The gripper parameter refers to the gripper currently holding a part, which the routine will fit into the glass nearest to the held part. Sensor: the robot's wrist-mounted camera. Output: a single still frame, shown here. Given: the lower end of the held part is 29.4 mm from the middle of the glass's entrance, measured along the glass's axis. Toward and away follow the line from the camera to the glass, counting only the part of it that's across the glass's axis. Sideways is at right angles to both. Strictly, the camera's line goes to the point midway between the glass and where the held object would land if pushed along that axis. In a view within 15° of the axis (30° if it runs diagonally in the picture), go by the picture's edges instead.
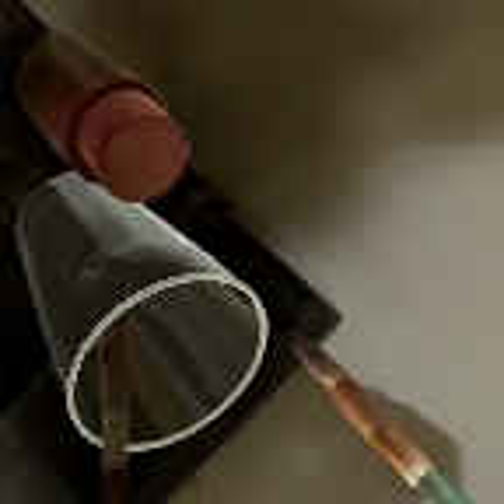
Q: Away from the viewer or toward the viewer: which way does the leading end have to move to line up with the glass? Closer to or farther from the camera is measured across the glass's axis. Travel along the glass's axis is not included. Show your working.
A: Leading end at (294, 336), glass at (173, 370)
Gap along the axis ≈ 29.4 mm
Pushed straight in, it lands at (236, 276)
Its miss has a component of 31.8 px toward the viewer
Scale that way ≈ 2.29 px/mm
Offset = 31.8 / 2.29 = 13.9 mm
Answer: away
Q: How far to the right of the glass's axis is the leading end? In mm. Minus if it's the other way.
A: +31.8
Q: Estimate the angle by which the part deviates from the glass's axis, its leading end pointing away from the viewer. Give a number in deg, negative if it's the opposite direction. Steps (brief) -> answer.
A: If it were straight, the part would be seen about 54° from end-on
It's seen about 59° from end-on
Its back end leans 59 - 54 = 5° away from the viewer, so its leading end points toward the viewer
Answer: -5
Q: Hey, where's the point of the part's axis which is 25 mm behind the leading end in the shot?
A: (355, 400)
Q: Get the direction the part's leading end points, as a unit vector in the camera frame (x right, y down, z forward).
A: [-0.58, -0.53, 0.62]
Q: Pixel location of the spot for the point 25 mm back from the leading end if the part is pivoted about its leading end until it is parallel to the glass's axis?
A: (353, 395)
